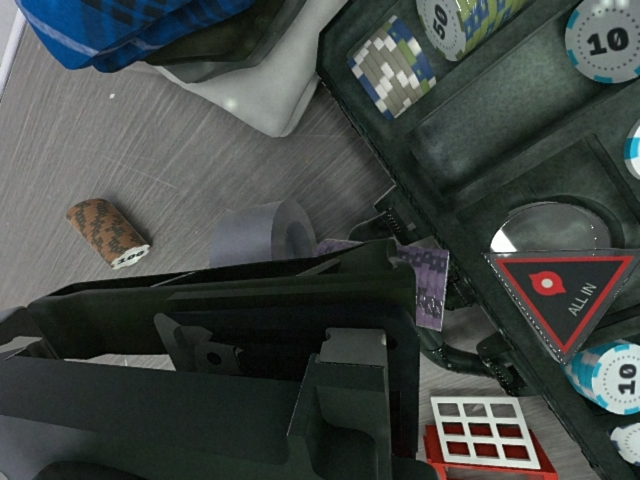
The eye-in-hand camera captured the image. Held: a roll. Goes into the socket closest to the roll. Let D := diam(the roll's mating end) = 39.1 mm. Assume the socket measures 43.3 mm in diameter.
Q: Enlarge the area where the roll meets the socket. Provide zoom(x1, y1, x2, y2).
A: zoom(200, 60, 470, 330)
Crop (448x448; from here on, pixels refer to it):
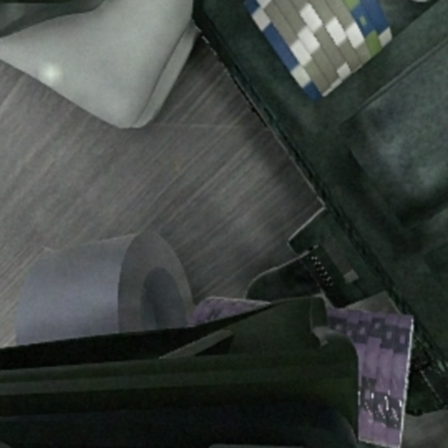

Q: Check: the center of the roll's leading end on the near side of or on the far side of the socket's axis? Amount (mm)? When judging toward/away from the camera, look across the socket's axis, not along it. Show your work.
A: Leading end at (208, 347), socket at (167, 324)
Gap along the axis ≈ 11.8 mm
Pushed straight in, it lands at (179, 350)
Its miss has a component of 9.1 px to the far side
Scale that way ≈ 0.99 px/mm
Offset = 9.1 / 0.99 = 9.2 mm
Final answer: far side, 9.2 mm

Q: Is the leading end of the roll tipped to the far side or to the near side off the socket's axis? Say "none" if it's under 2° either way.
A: far side

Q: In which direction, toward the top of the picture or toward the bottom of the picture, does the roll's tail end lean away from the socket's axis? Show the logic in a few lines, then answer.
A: Leading end at (208, 347)
50 mm back along its center line: (347, 370)
If it were straight, that would be at (347, 333)
The difference has a component of 34.4 px toward the bottom of the picture
At about 3.08 px/mm, that's 34.4 / 3.08 = 11.2 mm
Its tail end leans asin(11.2 / 50) = 13° that way, so its leading end points toward the top of the picture
Final answer: down

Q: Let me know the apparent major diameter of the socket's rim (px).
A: 119 px

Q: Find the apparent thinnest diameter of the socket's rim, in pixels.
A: 46 px

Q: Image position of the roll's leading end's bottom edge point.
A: (204, 398)

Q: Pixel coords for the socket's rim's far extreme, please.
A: (187, 324)

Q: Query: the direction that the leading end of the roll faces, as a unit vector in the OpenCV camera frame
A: [-0.86, -0.08, 0.50]

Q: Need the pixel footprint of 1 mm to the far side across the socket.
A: 1.0
